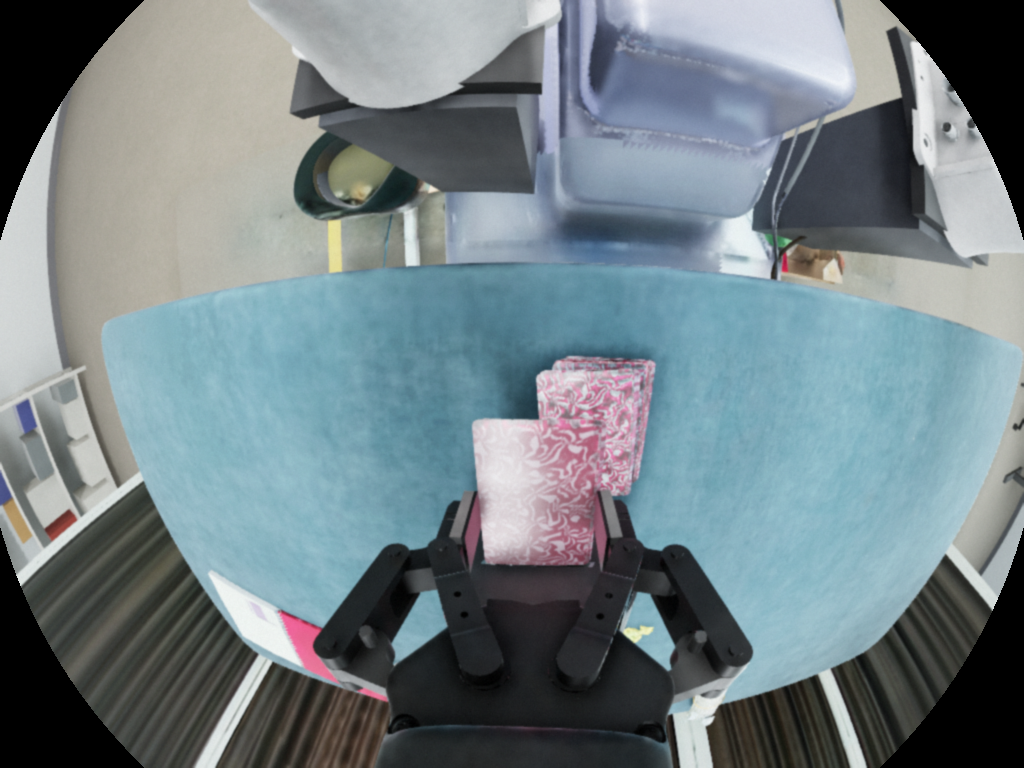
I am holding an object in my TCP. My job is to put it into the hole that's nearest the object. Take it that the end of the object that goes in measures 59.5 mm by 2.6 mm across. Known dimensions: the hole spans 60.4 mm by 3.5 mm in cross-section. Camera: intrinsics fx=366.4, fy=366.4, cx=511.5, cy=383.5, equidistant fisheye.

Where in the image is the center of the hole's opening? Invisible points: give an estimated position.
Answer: [538, 564]
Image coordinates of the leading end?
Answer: [538, 565]
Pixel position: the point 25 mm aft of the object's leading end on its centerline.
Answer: [539, 532]
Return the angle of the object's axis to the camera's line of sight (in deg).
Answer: 44
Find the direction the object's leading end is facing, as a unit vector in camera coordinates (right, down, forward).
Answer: [0.02, 0.95, 0.31]
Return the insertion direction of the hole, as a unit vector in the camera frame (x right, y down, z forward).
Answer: [0.02, 0.94, 0.34]
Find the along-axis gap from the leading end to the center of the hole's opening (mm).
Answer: 3.3
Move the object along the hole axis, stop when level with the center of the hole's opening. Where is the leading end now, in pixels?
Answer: [537, 568]
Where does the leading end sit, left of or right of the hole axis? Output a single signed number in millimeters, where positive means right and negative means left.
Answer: 0.0
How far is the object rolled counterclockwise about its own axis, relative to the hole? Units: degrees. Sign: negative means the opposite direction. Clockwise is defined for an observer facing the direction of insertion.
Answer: 1
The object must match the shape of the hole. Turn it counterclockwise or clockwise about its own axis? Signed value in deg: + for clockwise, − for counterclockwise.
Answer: 1
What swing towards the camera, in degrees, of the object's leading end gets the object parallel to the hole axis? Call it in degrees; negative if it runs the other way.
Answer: -2
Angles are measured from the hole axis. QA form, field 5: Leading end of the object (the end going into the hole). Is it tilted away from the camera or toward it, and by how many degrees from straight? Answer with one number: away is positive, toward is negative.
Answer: -2°
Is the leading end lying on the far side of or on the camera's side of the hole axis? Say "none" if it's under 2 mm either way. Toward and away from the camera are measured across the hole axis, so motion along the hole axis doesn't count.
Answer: Camera's side
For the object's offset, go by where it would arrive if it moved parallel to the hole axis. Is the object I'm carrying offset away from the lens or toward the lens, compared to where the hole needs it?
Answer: It's offset toward the lens.
